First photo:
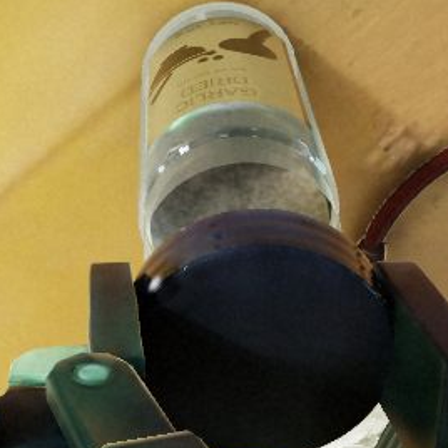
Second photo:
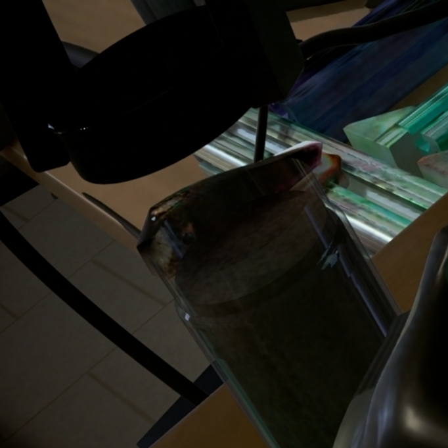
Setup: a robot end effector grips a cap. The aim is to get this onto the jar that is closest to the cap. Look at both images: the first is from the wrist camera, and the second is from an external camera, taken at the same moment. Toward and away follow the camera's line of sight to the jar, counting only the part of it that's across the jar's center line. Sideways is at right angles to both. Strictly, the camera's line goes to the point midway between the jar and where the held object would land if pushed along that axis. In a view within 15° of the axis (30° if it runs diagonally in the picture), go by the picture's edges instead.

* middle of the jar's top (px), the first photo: [238, 227]
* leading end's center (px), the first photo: [252, 317]
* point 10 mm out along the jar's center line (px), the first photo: [242, 254]
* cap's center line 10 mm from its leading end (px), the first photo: [257, 351]
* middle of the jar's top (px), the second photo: [249, 245]
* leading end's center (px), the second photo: [173, 117]
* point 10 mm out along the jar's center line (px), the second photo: [227, 209]
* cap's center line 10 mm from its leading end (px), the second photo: [148, 77]
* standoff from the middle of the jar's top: 33.3 mm
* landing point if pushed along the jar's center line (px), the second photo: [251, 240]
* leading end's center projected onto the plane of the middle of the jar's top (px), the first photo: [239, 219]
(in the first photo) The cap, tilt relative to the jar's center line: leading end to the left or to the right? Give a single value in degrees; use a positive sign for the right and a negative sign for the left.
0
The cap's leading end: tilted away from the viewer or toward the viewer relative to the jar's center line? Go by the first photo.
away
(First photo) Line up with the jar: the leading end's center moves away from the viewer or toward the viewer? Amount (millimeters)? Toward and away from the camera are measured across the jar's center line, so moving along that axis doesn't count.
away, 1.9 mm
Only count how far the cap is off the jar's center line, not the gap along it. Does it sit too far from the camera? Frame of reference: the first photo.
No.
